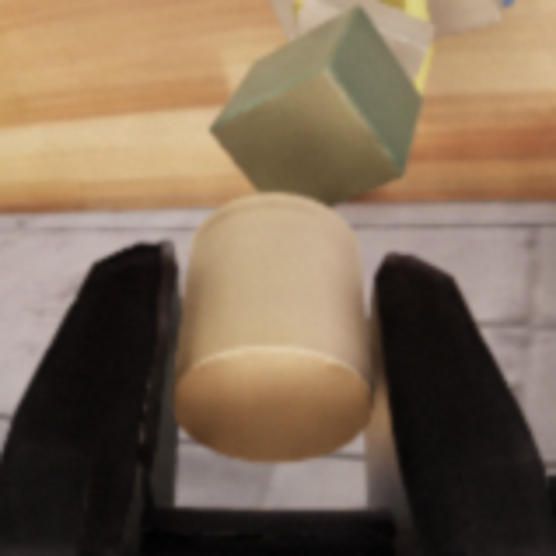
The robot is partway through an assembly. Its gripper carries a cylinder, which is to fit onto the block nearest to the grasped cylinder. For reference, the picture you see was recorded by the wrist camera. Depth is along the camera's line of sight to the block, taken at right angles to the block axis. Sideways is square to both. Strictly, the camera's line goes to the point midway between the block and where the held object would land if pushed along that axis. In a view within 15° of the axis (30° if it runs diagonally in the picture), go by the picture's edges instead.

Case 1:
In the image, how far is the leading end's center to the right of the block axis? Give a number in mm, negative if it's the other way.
2.9
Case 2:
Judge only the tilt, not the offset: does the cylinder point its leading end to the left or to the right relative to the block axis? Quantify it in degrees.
15° left
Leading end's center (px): (275, 257)
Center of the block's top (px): (303, 153)
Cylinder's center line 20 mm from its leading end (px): (273, 353)
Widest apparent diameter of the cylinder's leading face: 171 px
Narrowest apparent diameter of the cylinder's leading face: 123 px
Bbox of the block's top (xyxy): [204, 65, 405, 228]
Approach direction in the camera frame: [0.23, -0.65, 0.72]
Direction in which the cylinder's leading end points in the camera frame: [-0.03, -0.70, 0.71]
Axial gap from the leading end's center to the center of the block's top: 30.8 mm
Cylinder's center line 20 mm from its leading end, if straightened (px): (236, 347)
